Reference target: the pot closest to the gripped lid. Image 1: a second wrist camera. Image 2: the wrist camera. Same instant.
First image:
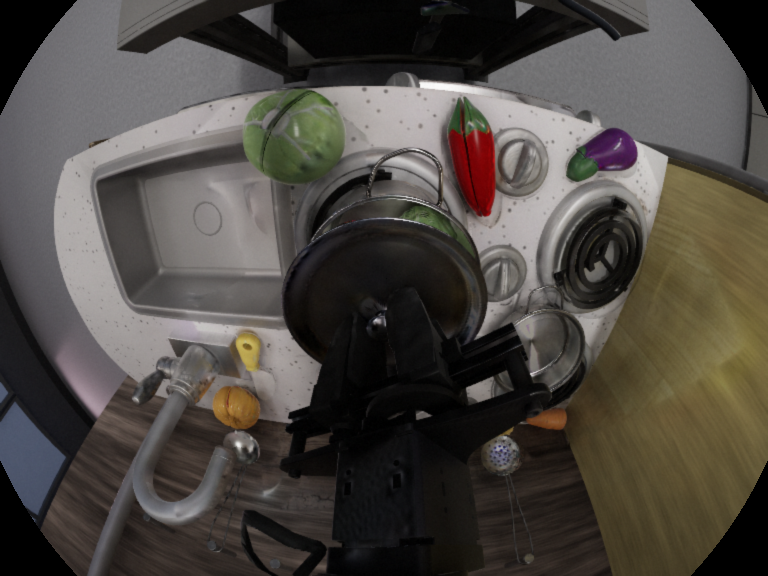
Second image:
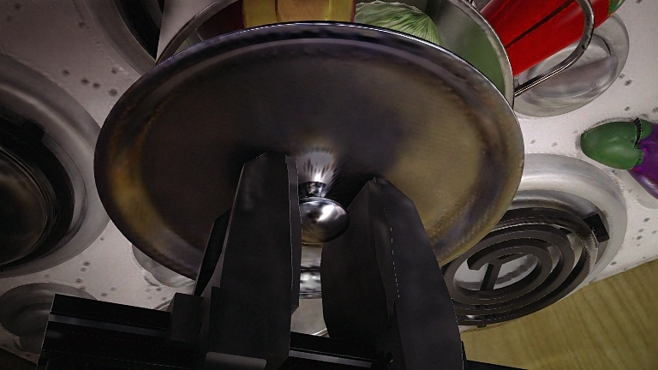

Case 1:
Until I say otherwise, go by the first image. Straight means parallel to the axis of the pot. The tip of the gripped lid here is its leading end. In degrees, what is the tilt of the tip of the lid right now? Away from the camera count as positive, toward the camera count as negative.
-4°
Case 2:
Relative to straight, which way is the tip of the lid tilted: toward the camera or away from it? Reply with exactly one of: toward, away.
toward
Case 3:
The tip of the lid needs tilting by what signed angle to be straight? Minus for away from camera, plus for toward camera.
-4°
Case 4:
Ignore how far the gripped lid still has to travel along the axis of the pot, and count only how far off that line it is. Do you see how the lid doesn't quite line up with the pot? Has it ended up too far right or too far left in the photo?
It's ended up too far left.
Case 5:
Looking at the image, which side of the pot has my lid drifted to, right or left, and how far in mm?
Left, 3.7 mm
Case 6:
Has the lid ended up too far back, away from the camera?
Yes
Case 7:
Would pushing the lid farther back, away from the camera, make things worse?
Yes
